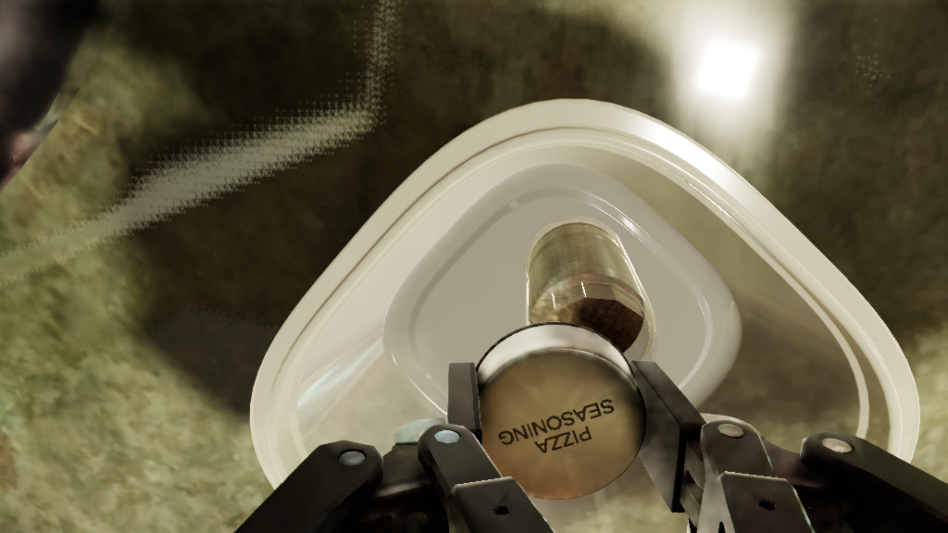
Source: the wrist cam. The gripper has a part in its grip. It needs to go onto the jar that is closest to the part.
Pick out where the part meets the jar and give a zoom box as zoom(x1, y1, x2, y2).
zoom(420, 143, 810, 533)
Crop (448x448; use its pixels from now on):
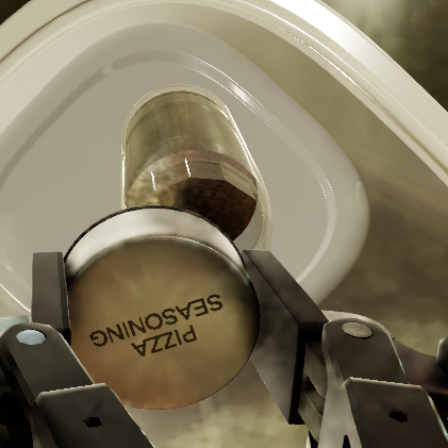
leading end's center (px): [151, 292]
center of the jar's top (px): [199, 239]
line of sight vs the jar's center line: 27.6 degrees
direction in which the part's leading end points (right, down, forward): [0.01, -0.31, 0.95]
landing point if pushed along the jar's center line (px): [148, 246]
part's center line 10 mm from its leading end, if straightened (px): [152, 316]
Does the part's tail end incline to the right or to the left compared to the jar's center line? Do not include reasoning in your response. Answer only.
right
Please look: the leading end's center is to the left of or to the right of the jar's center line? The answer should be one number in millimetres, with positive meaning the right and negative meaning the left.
-13.4
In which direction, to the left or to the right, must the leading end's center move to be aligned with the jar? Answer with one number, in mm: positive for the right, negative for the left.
+13.4
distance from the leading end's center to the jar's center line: 13.4 mm
